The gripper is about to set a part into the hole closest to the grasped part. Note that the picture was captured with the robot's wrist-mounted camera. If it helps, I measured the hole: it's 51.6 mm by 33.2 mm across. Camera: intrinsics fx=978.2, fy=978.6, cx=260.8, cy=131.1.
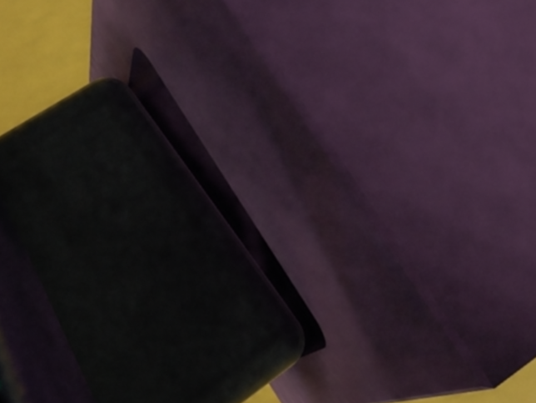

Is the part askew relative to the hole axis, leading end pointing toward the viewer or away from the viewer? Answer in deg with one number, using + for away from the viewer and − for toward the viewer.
-1
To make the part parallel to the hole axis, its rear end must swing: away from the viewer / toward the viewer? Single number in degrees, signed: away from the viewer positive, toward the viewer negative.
-1
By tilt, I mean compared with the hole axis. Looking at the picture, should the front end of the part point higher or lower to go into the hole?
lower
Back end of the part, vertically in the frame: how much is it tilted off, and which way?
3°, down
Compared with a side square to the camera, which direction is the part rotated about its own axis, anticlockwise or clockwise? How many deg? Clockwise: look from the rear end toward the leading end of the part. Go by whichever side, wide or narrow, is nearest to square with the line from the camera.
Anticlockwise, 7°
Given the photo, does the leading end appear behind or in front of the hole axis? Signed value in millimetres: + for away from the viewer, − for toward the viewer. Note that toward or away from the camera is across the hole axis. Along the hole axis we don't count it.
+0.2
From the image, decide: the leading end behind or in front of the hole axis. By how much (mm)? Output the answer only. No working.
Behind, 0.2 mm
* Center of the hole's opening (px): (214, 213)
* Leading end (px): (207, 221)
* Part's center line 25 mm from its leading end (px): (69, 314)
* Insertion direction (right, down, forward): [0.82, -0.48, 0.31]
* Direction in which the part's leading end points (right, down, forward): [0.80, -0.53, 0.29]
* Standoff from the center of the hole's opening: 1.7 mm
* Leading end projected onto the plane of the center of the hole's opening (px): (216, 215)
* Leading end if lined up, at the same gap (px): (205, 218)
